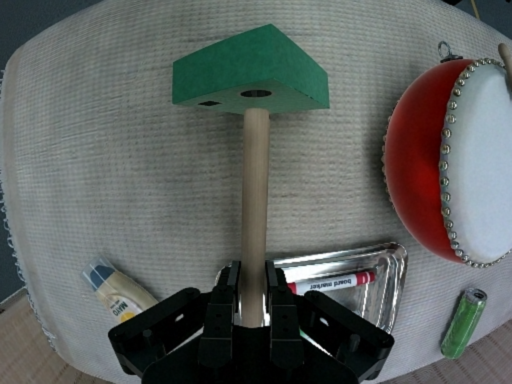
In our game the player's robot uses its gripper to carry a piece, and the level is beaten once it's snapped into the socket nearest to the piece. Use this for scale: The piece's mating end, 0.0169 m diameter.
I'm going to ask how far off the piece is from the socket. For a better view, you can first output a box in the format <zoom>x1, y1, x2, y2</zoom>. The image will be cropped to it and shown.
<zoom>180, 60, 340, 220</zoom>
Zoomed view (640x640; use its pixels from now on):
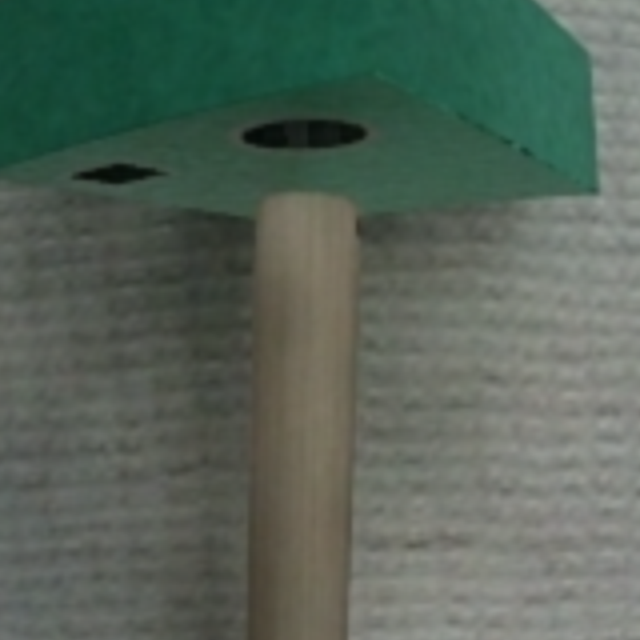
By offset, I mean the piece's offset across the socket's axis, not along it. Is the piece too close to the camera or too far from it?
Too close
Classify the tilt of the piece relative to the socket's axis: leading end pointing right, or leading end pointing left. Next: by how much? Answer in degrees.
3° right
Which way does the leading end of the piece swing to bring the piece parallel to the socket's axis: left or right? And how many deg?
3° left
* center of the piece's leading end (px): (308, 197)
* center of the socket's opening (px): (304, 135)
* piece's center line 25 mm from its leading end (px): (305, 351)
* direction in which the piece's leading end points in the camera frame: [0.03, -0.98, -0.17]
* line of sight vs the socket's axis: 76°
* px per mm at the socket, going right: 5.8
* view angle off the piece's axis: 80°
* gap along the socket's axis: 12.9 mm
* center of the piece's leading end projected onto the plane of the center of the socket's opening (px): (306, 121)
